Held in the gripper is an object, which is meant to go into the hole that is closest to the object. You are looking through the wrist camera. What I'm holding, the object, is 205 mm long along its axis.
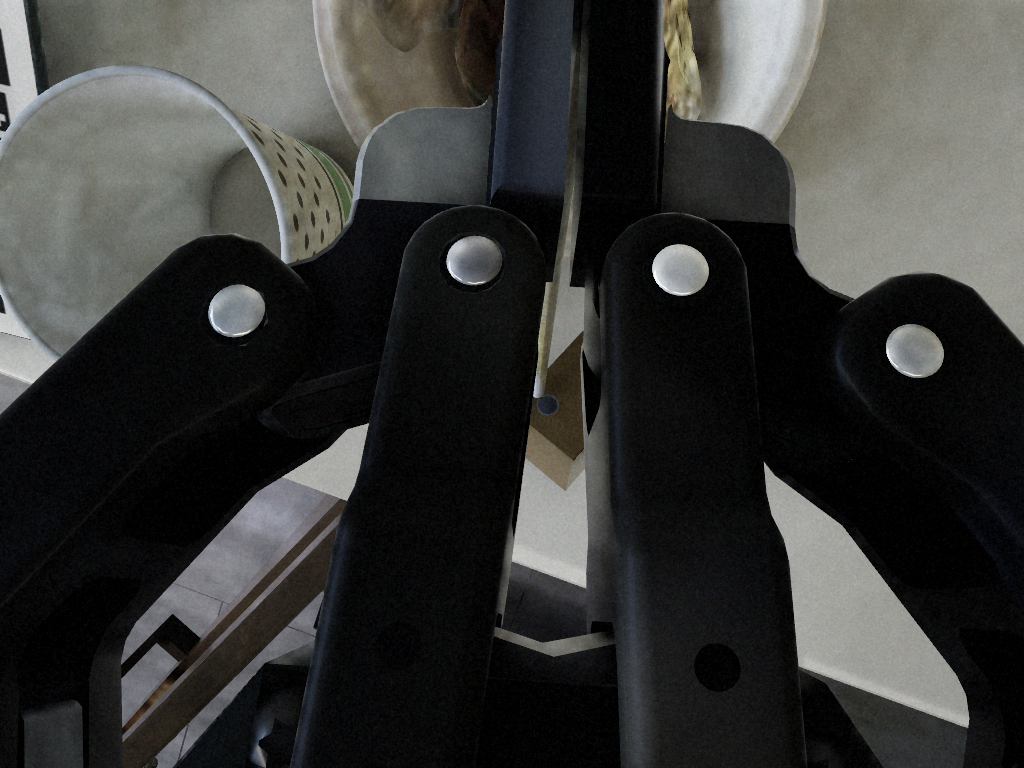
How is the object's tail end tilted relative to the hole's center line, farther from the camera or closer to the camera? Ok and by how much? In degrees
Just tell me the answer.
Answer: closer, 6 degrees
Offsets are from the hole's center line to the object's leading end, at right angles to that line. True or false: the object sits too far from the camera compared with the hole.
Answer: True
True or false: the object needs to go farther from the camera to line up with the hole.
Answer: False
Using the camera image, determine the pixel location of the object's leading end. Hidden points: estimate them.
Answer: [537, 391]
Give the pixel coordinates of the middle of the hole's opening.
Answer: [547, 404]
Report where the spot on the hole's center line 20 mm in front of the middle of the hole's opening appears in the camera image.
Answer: [550, 382]
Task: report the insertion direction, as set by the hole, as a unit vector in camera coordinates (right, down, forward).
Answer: [-0.01, 0.37, 0.93]
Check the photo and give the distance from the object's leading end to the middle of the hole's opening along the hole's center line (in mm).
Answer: 2.2 mm
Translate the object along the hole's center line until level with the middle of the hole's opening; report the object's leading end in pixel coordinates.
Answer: [537, 394]
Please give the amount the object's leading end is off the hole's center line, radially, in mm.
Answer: 5.1 mm
